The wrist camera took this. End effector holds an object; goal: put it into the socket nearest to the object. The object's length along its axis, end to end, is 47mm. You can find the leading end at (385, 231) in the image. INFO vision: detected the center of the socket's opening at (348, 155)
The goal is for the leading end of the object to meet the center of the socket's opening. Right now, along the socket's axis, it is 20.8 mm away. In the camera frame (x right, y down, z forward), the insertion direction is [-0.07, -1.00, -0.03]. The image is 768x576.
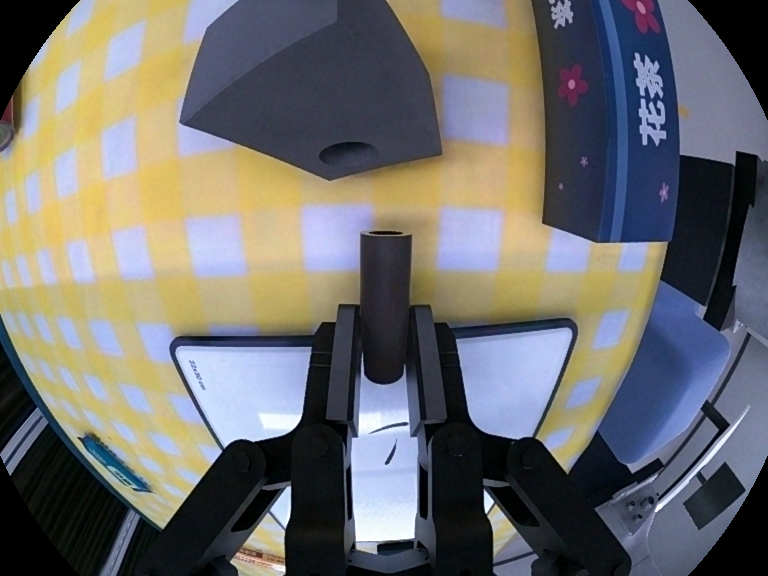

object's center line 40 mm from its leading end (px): (384, 355)
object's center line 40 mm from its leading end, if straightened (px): (395, 367)
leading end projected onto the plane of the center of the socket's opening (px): (381, 165)
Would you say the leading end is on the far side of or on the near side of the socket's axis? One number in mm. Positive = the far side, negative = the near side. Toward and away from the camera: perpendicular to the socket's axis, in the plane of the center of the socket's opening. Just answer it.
9.0
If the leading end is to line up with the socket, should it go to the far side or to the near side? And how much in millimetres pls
near side, 9.0 mm
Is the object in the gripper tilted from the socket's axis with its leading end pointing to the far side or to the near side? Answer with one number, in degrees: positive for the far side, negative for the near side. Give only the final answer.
-14
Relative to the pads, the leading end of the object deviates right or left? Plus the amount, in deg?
0°
